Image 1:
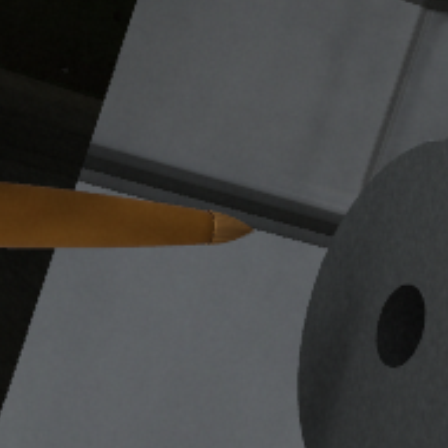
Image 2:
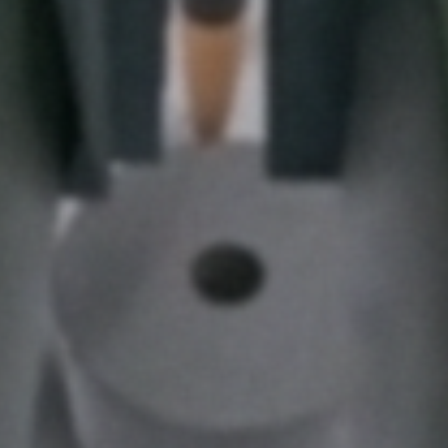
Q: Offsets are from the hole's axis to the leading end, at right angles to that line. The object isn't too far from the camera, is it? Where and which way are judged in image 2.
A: Yes, it is.
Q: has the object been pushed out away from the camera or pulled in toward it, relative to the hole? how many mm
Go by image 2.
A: pushed out away from the camera, 8 mm
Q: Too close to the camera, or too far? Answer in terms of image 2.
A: Too far.
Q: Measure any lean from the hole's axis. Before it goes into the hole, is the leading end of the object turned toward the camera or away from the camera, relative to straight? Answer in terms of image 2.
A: away
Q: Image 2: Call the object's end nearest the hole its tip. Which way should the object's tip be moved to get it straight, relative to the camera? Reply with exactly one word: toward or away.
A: toward
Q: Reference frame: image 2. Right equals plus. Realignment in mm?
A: 3 mm
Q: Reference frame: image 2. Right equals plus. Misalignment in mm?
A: -3 mm
